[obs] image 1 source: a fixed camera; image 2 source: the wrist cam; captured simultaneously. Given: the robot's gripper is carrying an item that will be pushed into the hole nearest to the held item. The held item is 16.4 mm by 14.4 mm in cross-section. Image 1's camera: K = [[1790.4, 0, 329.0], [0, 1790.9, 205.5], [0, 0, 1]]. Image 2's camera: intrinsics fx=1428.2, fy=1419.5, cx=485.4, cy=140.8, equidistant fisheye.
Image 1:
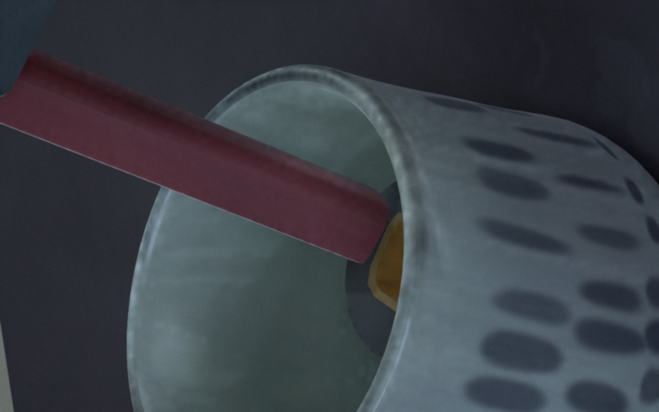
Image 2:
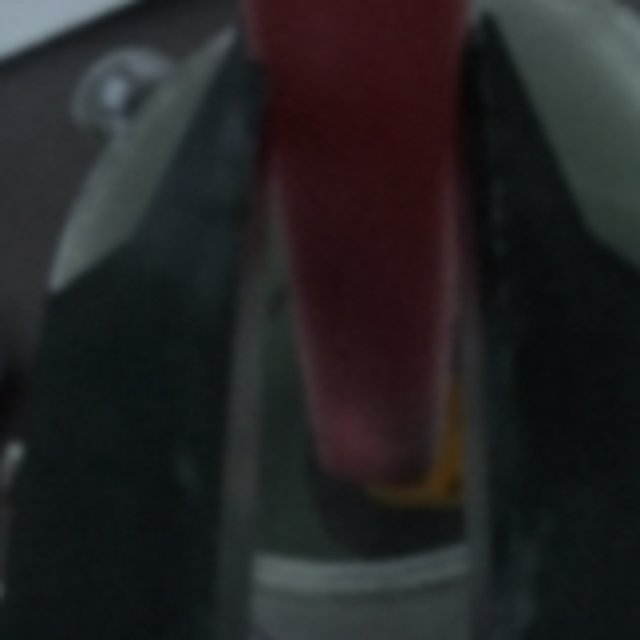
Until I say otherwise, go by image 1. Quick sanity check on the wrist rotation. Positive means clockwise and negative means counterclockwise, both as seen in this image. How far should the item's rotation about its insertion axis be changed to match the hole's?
-7°

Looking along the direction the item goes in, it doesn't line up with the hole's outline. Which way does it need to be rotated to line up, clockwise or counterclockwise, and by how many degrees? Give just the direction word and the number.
counterclockwise 7

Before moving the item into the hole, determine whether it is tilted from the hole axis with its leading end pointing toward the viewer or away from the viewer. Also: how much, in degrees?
Toward, 15°

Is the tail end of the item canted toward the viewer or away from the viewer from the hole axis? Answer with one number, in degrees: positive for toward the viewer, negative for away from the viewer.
-15

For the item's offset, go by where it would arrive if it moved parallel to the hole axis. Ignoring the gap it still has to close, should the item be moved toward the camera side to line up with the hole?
No

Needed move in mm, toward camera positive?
-4.3 mm

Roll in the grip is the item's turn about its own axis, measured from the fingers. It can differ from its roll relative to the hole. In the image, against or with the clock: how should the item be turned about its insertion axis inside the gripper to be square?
against the clock

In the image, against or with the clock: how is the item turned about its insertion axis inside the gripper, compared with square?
with the clock

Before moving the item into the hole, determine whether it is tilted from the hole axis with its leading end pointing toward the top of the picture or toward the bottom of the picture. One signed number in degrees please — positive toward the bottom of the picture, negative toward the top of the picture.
+6

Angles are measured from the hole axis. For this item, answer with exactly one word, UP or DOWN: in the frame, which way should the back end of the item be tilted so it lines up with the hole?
DOWN

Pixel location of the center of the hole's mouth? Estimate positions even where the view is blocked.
(408, 265)

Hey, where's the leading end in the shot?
(367, 225)

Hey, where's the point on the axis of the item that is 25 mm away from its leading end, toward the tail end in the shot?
(267, 185)

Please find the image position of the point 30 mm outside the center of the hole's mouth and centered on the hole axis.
(307, 239)

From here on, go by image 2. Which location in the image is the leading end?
(382, 434)

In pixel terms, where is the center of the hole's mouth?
(441, 440)

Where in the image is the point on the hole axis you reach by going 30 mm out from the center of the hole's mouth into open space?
(382, 351)

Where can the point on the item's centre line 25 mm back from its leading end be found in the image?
(377, 364)

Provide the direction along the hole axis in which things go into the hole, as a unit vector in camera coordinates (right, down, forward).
[0.23, 0.57, 0.79]

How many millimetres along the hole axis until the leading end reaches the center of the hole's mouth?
18.4 mm

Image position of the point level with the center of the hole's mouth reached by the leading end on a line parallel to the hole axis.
(418, 483)

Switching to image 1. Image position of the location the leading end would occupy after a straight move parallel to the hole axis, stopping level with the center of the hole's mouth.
(427, 242)

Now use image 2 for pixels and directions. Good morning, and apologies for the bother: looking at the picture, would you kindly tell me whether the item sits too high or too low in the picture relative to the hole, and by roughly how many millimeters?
Too low, by 6.7 mm

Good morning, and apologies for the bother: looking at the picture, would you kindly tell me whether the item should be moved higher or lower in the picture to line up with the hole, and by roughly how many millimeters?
Higher, by 6.7 mm
